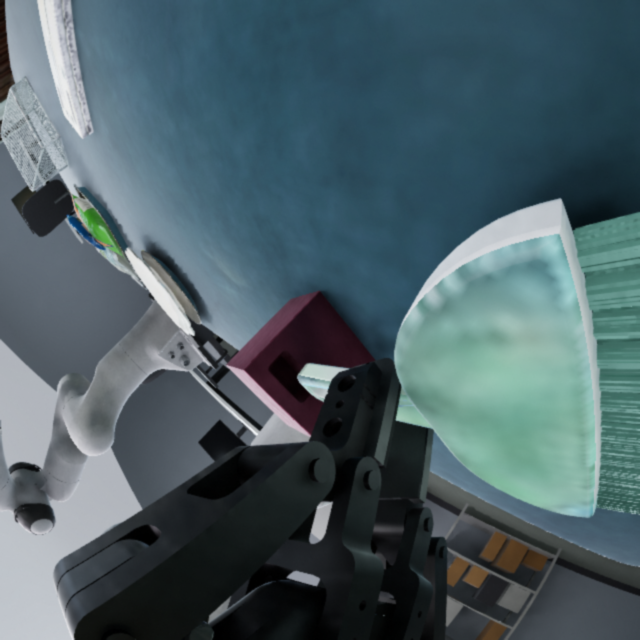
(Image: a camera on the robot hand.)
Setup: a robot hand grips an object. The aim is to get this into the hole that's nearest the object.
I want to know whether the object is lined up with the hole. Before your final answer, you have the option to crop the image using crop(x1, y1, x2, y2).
crop(240, 270, 450, 480)
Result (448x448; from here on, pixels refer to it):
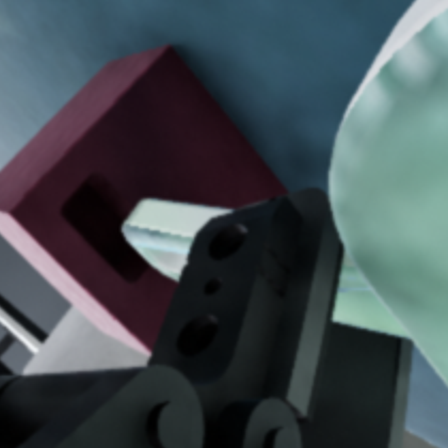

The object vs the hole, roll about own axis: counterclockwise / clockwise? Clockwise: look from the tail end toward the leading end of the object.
Counterclockwise

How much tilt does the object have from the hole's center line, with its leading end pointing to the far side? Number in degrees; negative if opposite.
-7

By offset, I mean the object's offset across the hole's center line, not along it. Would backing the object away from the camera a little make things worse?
Yes

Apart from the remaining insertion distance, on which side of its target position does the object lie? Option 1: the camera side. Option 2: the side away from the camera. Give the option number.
2
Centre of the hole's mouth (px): (114, 228)
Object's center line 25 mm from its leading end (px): (216, 253)
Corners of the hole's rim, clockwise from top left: (96, 167), (167, 244), (131, 287), (56, 210)
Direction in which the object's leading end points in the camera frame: [-0.59, 0.03, 0.81]
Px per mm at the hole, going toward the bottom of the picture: 4.2
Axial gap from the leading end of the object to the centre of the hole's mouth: 5 mm
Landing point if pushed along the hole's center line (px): (137, 236)
